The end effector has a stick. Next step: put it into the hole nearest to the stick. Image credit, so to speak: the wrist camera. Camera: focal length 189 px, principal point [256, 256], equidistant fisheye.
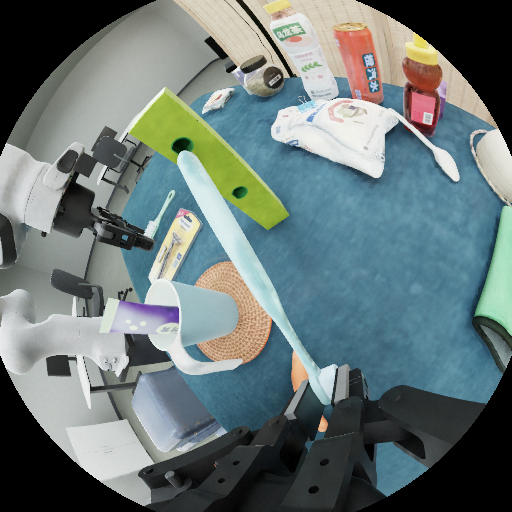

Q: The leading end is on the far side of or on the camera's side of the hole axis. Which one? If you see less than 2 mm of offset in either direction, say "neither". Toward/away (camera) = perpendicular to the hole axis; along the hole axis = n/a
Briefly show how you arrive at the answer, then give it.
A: Leading end at [183, 154], hole at [182, 147]
Gap along the axis ≈ 11.4 mm
Pushed straight in, it lands at [182, 147]
Its miss has a component of 0.4 px away from the camera
Scale that way ≈ 1.13 px/mm
Offset = 0.4 / 1.13 = 0.4 mm
Answer: neither

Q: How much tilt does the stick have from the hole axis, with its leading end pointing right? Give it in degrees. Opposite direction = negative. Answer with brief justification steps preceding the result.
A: Leading end at [183, 154]
50 mm back along its center line: [213, 207]
If it were straight, that would be at [192, 198]
The difference has a component of 19.9 px right
At about 1.82 px/mm, that's 19.9 / 1.82 = 10.9 mm
Its back end leans asin(10.9 / 50) = 13° that way, so its leading end points left
Answer: -13

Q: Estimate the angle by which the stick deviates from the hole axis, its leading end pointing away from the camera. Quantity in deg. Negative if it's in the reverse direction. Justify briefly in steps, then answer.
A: Leading end at [183, 154]
50 mm back along its center line: [213, 207]
If it were straight, that would be at [192, 198]
The difference has a component of 16.9 px away from the camera
At about 1.3 px/mm, that's 16.9 / 1.3 = 13.0 mm
Its back end leans asin(13.0 / 50) = 15° that way, so its leading end points towards the camera
Answer: -15

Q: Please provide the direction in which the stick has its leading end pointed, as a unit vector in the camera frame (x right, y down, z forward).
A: [-0.52, -0.85, 0.13]

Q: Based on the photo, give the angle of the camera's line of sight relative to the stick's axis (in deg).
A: 45

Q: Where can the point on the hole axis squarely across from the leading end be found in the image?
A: [183, 153]
